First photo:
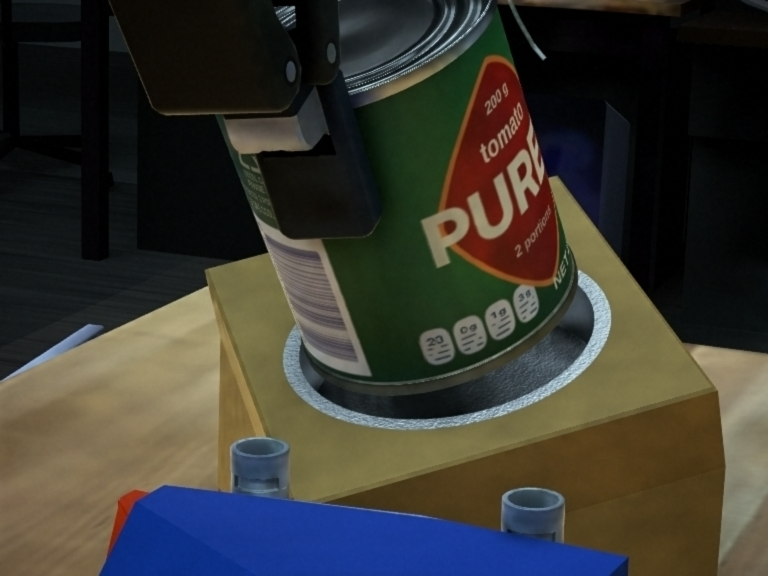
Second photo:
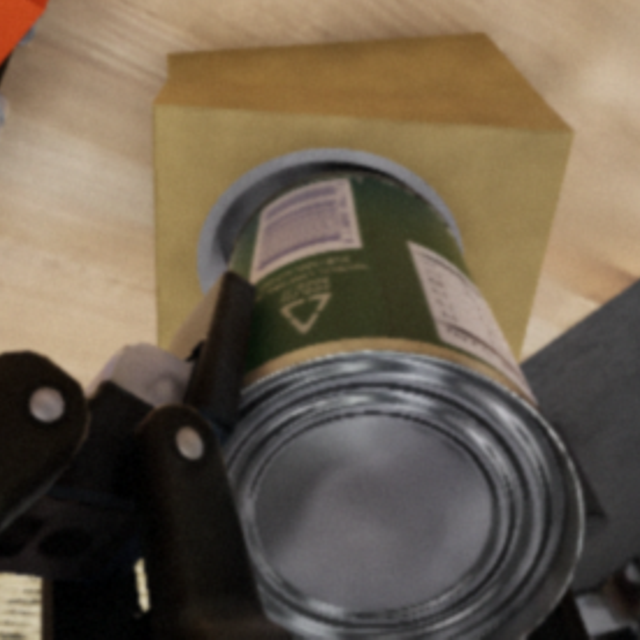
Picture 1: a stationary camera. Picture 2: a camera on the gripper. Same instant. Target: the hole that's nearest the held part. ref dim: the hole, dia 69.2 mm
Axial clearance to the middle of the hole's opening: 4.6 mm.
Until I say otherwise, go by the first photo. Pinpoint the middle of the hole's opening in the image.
[445, 333]

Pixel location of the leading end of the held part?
[439, 306]

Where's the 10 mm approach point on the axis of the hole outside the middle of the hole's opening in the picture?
[439, 296]

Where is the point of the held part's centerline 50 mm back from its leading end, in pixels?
[377, 125]

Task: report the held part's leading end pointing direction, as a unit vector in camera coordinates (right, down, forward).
[0.29, 0.80, 0.52]

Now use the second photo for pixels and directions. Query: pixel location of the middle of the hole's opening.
[328, 267]

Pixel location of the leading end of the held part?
[344, 280]

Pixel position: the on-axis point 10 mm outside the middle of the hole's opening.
[330, 291]

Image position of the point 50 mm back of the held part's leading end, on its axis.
[359, 413]

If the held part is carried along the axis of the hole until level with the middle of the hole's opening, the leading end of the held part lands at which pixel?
[343, 270]

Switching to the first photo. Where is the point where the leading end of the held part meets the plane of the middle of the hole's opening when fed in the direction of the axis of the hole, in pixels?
[442, 323]

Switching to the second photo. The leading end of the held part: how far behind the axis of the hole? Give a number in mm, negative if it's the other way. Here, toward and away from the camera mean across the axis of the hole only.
1

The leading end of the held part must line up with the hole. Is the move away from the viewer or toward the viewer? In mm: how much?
toward, 1 mm

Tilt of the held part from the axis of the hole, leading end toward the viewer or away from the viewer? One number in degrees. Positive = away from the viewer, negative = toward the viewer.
8

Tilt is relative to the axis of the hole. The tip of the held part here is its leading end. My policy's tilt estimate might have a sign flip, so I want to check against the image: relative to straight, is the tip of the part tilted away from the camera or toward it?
The tip is tilted away from the camera.
